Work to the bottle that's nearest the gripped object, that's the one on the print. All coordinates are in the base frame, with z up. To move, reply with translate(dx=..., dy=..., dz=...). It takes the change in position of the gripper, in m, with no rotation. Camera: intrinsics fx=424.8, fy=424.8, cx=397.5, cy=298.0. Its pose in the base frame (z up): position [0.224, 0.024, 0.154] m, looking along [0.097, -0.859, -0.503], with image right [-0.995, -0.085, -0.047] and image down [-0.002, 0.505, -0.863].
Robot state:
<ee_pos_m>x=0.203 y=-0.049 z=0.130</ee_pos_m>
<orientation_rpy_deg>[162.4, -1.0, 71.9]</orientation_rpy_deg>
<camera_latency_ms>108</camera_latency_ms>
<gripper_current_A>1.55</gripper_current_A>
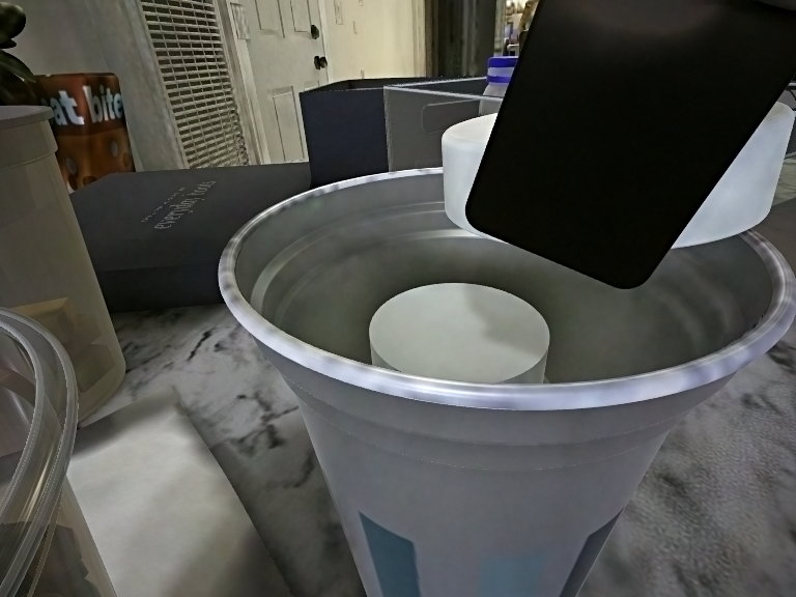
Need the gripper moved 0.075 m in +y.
translate(dx=0.000, dy=0.075, dz=0.000)
